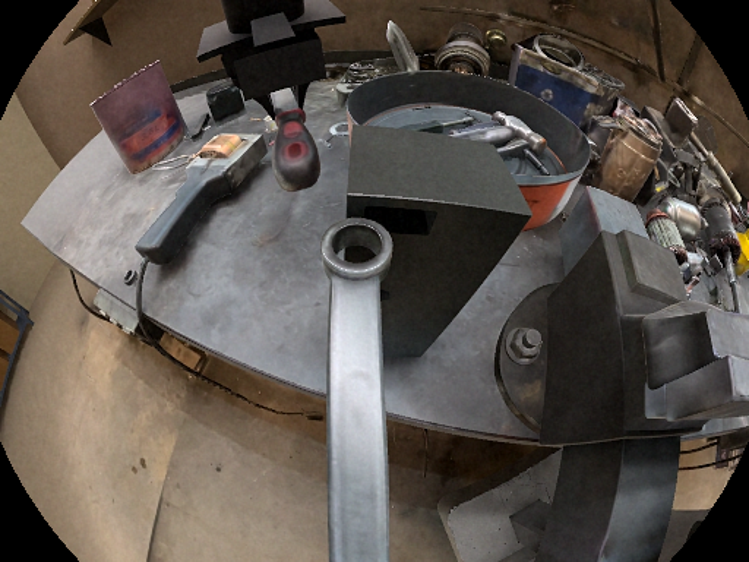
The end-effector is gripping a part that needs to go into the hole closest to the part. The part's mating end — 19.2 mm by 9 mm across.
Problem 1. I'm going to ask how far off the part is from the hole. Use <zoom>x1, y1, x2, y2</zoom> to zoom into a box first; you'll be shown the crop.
<zoom>200, 110, 540, 450</zoom>
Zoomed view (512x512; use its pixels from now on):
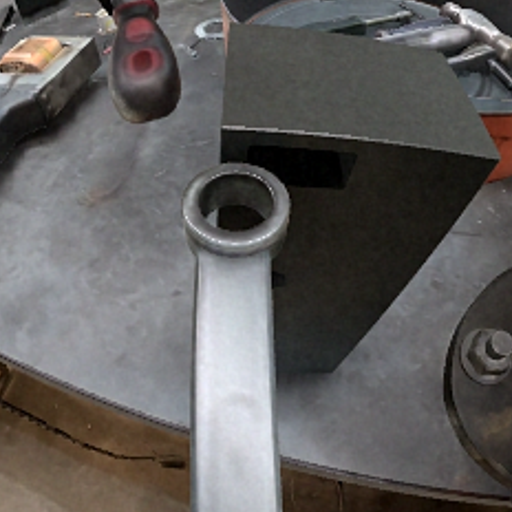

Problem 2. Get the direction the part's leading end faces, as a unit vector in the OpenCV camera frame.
[-0.02, -0.84, 0.54]

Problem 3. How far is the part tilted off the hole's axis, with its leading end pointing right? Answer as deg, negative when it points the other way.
0.3

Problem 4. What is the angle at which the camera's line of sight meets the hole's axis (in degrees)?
46.2°

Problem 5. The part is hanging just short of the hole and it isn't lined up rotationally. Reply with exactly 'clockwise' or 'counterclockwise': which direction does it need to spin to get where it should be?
clockwise

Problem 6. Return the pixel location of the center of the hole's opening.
(300, 168)

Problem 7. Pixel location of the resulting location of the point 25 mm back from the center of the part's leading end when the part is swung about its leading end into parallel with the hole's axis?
(234, 290)

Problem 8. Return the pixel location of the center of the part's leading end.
(236, 177)

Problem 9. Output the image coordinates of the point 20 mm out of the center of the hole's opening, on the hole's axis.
(309, 253)

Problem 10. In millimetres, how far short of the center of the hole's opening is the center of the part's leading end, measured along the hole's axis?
1 mm
